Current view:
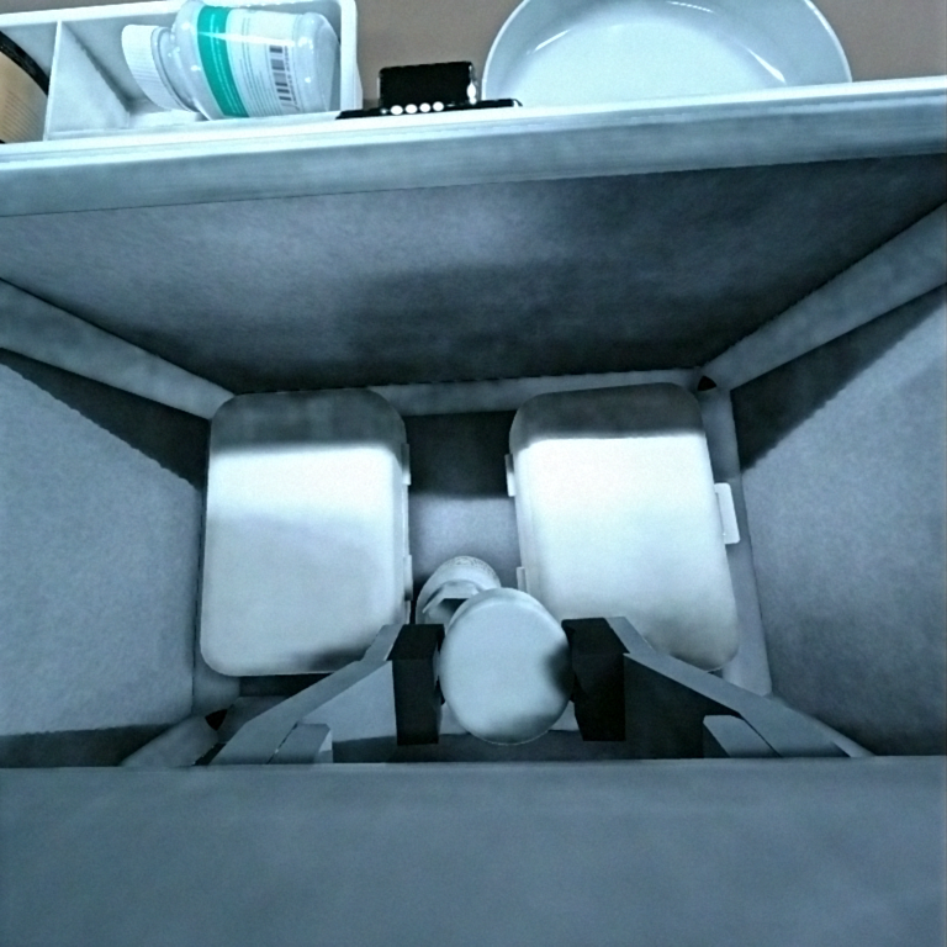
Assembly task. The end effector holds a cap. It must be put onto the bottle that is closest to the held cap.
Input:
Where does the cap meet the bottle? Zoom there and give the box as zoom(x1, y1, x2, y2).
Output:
zoom(350, 490, 660, 800)
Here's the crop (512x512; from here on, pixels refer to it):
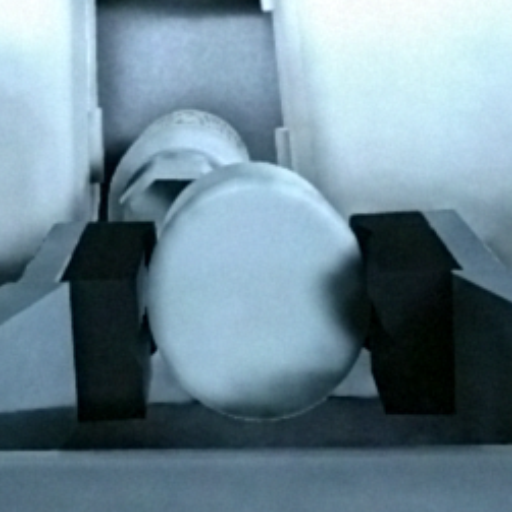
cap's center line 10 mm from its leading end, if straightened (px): (255, 289)
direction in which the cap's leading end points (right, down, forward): [0.02, 0.19, 0.98]
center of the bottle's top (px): (176, 233)
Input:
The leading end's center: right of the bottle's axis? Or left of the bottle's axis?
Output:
right
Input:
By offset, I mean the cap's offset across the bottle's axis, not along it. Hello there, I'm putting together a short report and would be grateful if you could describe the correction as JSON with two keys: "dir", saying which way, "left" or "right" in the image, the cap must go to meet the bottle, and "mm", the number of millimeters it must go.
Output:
{"dir": "left", "mm": 12.9}
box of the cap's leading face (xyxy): [156, 161, 347, 367]
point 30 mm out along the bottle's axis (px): (158, 312)
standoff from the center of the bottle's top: 17.6 mm
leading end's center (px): (251, 260)
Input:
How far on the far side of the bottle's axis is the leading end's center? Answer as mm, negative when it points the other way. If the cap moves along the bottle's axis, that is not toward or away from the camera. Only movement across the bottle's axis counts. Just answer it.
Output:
-2.5
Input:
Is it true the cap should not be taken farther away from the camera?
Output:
No
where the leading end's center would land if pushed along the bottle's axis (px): (246, 223)
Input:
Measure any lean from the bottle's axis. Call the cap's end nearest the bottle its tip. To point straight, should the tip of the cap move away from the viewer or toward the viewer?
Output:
toward
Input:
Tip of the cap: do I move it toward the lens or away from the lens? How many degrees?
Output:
Toward the lens, 4°
